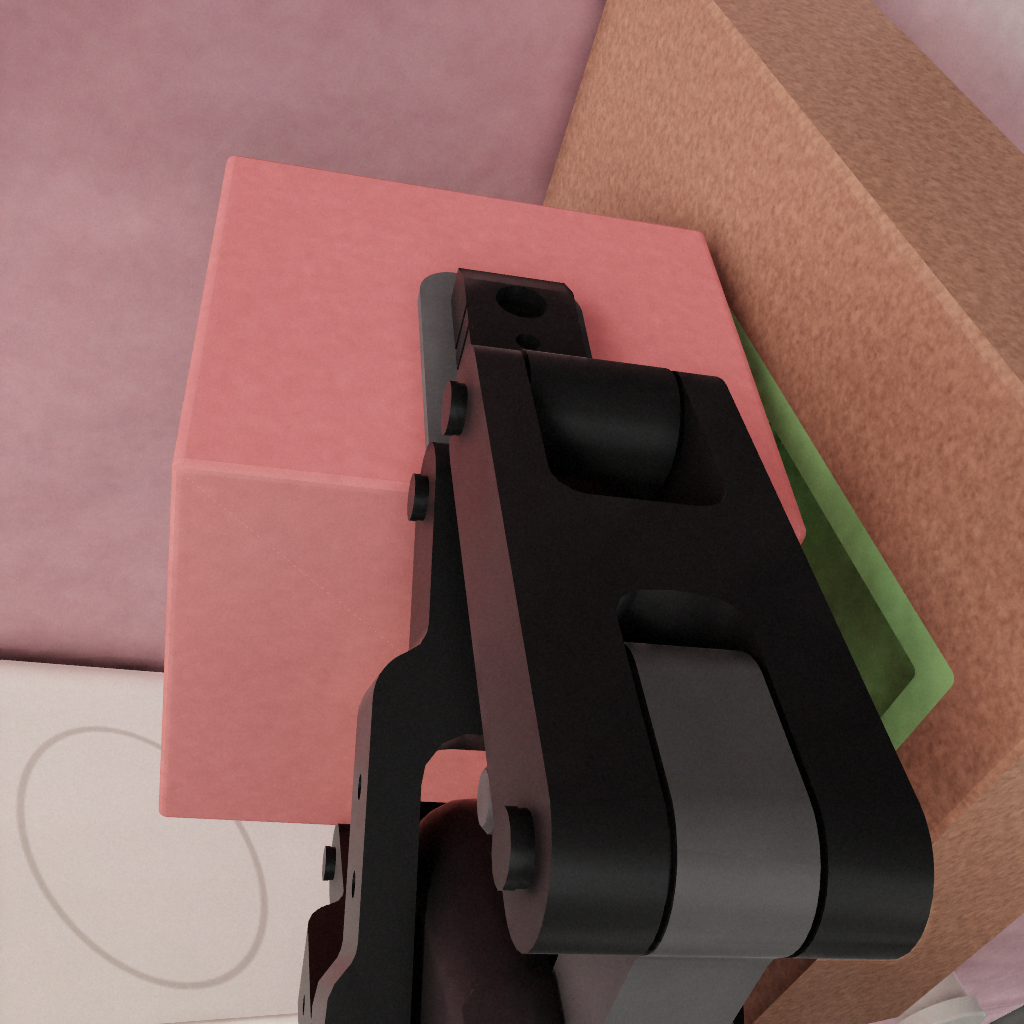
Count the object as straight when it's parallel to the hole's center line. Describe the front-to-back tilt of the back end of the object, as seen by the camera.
Leaning away from the camera

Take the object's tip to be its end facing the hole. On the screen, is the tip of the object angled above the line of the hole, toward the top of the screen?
No

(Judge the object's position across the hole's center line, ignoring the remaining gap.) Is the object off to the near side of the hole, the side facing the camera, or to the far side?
near

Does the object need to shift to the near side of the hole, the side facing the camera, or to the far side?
far

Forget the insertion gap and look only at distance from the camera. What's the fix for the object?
Move it away from the camera.

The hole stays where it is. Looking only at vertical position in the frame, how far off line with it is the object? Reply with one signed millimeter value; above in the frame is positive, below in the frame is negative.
+16 mm

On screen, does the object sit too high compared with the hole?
Yes
